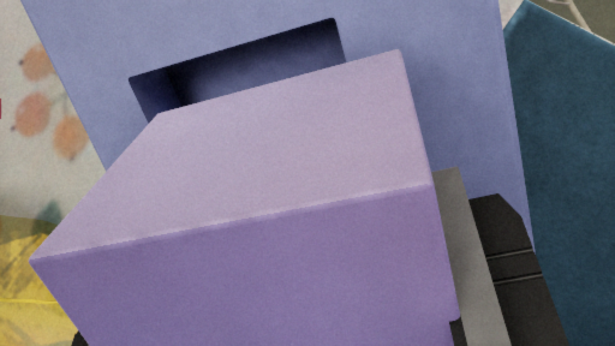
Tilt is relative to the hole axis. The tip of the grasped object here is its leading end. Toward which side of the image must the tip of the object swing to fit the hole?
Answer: Right
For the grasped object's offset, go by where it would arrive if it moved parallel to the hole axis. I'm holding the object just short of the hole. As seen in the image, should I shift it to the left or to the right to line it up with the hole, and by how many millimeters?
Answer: To the left, 13.7 mm
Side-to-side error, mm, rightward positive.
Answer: 13.7 mm
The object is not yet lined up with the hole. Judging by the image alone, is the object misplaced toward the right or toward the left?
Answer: Toward the right
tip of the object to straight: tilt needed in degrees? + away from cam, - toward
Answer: +4°
